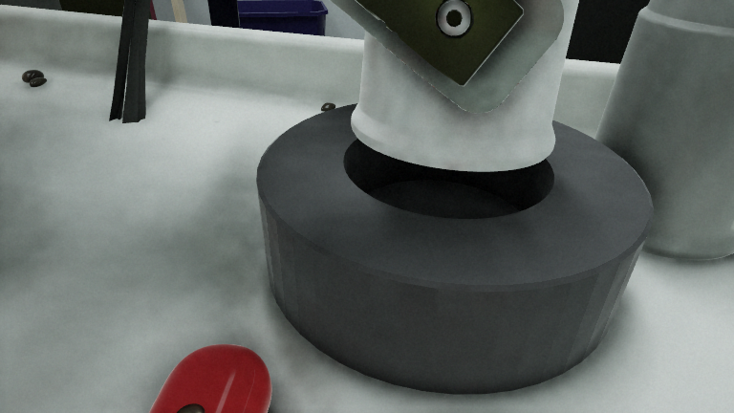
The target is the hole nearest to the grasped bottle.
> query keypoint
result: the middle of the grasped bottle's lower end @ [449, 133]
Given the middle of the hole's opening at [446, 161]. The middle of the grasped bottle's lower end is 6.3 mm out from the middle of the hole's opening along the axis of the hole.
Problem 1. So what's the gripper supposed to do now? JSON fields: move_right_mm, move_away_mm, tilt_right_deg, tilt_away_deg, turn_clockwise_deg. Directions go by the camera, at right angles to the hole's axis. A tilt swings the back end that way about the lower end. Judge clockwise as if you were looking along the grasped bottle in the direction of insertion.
{"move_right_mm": 0.1, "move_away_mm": -1.1, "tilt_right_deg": -1, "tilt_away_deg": -6, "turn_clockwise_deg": 0}
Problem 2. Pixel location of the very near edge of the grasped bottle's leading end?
[445, 170]
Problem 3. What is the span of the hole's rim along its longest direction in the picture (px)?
211
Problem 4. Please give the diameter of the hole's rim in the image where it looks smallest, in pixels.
95
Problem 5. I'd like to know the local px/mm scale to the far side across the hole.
2.0
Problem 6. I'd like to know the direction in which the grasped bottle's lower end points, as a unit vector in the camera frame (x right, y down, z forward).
[-0.06, 0.89, 0.46]
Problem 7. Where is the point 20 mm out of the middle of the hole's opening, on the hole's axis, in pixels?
[457, 72]
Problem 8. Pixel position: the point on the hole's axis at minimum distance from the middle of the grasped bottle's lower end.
[449, 135]
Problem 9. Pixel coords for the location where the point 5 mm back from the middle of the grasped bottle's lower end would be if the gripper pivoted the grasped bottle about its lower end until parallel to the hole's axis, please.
[452, 111]
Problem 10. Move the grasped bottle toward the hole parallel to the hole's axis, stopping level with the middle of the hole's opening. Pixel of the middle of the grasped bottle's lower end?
[446, 159]
